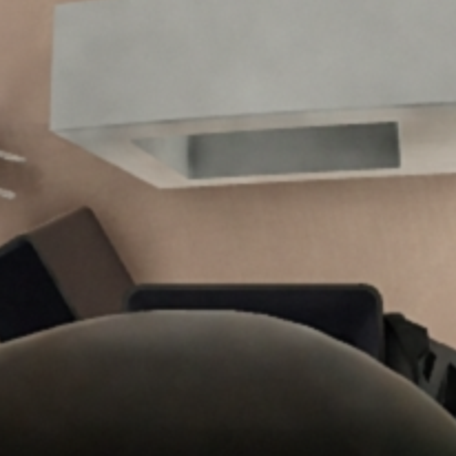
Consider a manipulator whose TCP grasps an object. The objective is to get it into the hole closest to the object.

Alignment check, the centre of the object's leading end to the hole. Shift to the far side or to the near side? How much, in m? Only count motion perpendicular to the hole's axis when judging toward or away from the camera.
Can't tell exactly from this view: somewhere between 0.0010 m to the far side and 0.0120 m to the far side. A closer look or another angle would help.
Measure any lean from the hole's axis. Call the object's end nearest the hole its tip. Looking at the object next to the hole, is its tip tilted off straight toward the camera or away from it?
Its tip is tilted off away from the camera.
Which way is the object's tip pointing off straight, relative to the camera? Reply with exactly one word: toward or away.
away
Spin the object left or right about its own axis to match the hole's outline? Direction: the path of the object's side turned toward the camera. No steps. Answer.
left
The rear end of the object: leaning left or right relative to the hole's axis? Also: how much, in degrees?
left, 2 degrees
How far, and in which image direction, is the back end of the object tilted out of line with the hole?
2° to the left
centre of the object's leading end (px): [255, 310]
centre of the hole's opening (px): [278, 154]
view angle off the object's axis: 77 degrees
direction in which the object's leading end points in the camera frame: [0.00, -0.95, 0.32]
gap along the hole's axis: 0.0381 m
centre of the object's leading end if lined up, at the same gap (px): [283, 309]
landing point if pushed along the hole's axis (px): [250, 153]
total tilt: 12 degrees
